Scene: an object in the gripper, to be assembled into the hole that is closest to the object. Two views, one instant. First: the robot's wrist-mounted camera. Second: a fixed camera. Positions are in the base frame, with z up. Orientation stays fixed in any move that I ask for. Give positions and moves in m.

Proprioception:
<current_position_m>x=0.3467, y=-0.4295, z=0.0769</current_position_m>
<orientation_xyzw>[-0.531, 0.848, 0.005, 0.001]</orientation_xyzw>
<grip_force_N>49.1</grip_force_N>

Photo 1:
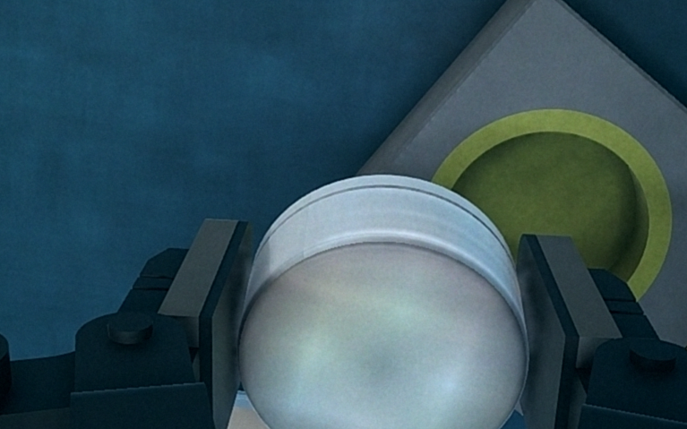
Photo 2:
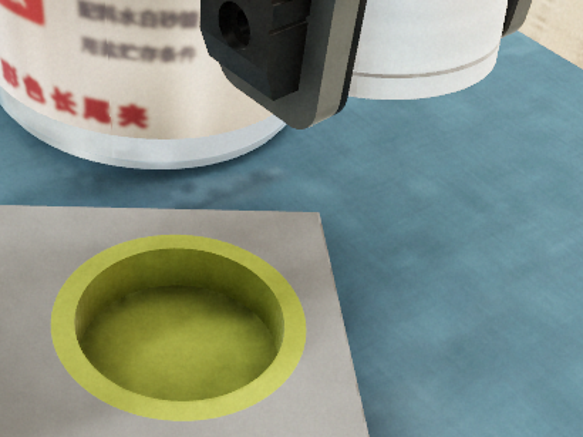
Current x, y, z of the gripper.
x=0.3467, y=-0.4295, z=0.0769

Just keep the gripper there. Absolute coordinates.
x=0.3467, y=-0.4295, z=0.0769
